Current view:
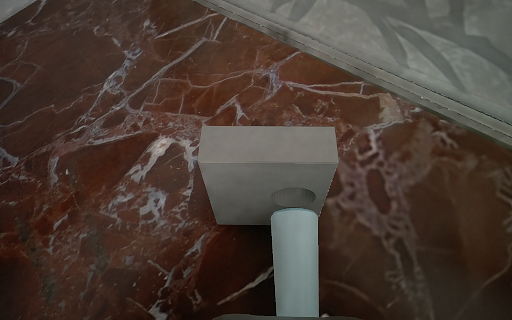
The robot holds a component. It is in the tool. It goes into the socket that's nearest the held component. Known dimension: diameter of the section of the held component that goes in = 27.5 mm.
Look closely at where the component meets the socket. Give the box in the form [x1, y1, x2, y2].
[210, 120, 390, 300]
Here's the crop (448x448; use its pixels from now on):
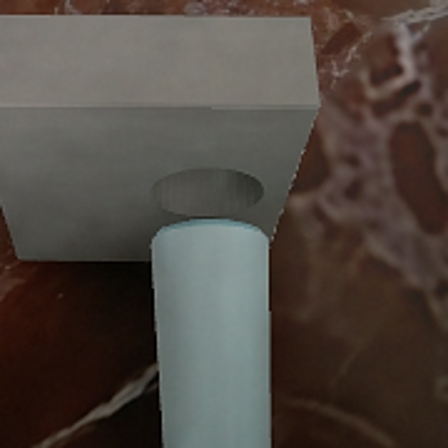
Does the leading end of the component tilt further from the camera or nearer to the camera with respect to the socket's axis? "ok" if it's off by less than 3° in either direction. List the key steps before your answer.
If it were straight, the component would be seen about 67° from end-on
It's seen about 73° from end-on
Its back end leans 73 - 67 = 6° further from the camera, so its leading end points nearer to the camera
Answer: Nearer
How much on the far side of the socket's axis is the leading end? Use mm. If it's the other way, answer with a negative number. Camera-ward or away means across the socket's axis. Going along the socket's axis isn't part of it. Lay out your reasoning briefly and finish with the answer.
Leading end at [209, 230], socket at [206, 193]
Gap along the axis ≈ 12.6 mm
Pushed straight in, it lands at [207, 183]
Its miss has a component of 10.3 px nearer to the camera
Scale that way ≈ 1.74 px/mm
Offset = 10.3 / 1.74 = 5.9 mm
Answer: -5.9
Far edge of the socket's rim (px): [207, 216]
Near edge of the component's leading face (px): [208, 213]
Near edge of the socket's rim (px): [205, 167]
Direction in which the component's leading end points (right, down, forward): [0.01, -0.90, 0.44]
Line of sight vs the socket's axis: 65°
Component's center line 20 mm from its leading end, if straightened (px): [212, 312]
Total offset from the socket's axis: 6.0 mm
